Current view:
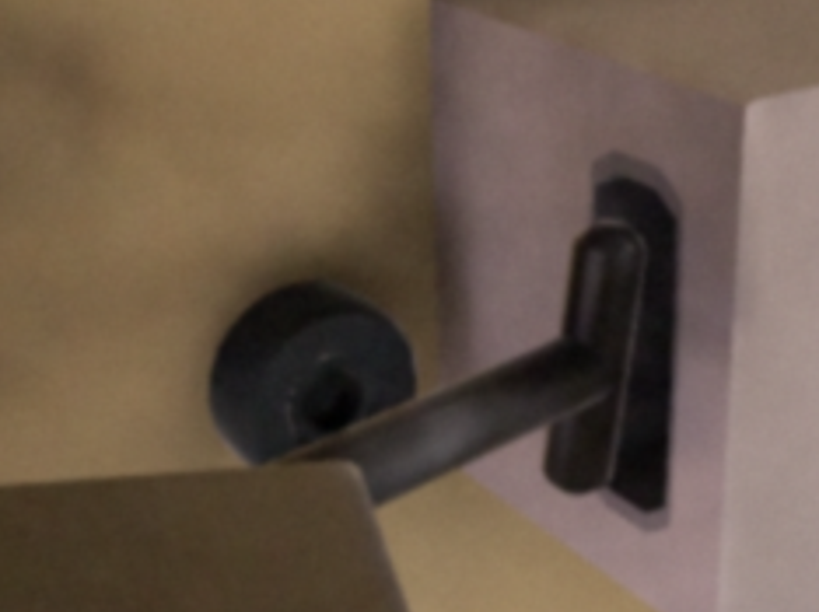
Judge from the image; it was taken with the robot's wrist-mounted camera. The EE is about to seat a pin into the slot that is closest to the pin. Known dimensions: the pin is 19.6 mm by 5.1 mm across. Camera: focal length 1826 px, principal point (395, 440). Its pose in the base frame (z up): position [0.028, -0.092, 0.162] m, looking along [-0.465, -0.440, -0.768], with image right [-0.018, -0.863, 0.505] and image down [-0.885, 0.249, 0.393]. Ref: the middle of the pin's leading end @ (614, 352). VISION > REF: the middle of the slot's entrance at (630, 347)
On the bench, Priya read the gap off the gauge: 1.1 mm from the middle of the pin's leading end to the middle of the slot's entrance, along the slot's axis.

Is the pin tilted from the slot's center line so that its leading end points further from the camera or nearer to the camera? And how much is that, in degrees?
14° further

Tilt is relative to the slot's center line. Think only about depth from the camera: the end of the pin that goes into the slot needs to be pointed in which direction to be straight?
Toward the camera

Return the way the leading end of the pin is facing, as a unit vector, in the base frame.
[-0.03, -0.96, -0.27]

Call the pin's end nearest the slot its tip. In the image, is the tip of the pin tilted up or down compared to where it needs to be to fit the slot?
up

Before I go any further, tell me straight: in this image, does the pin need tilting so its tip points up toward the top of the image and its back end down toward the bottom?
No
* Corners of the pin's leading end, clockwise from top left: (608, 207), (661, 229), (620, 489), (571, 463)
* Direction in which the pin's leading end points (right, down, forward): [0.70, -0.32, 0.65]

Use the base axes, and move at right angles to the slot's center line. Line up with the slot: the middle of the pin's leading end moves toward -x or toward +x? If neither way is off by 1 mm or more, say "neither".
neither

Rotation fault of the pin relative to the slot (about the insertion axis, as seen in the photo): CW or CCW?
CW

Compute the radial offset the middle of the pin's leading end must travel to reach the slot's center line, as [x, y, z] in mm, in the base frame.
[0.2, 0.0, 0.3]
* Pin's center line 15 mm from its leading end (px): (464, 421)
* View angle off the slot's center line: 56°
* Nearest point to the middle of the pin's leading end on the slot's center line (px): (617, 351)
